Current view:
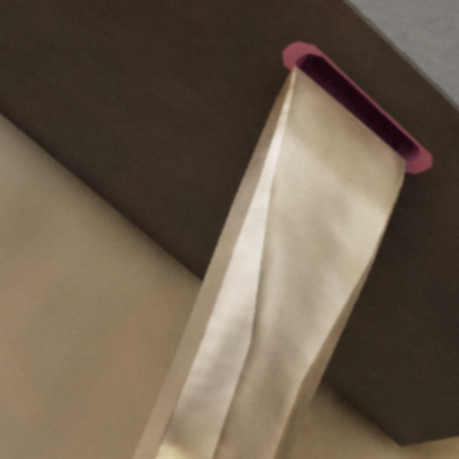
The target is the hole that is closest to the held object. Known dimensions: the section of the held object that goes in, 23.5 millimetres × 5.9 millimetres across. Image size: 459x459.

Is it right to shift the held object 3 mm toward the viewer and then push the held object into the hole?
Not yet. That move goes the wrong way. Tilt the held object's rear end 6° to the left and 11° away from the viewer, pivoting on its leading end. Move the held object 3 mm away from the viewer. Then push it straight in.
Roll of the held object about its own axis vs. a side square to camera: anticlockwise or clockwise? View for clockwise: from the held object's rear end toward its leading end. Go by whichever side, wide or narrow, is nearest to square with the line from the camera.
Clockwise
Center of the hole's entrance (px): (357, 109)
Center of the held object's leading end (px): (350, 115)
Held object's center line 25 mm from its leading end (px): (305, 228)
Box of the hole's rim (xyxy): [295, 53, 419, 162]
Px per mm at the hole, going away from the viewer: 3.8
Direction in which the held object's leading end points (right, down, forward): [0.25, -0.64, 0.73]
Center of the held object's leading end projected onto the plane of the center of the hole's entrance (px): (360, 98)
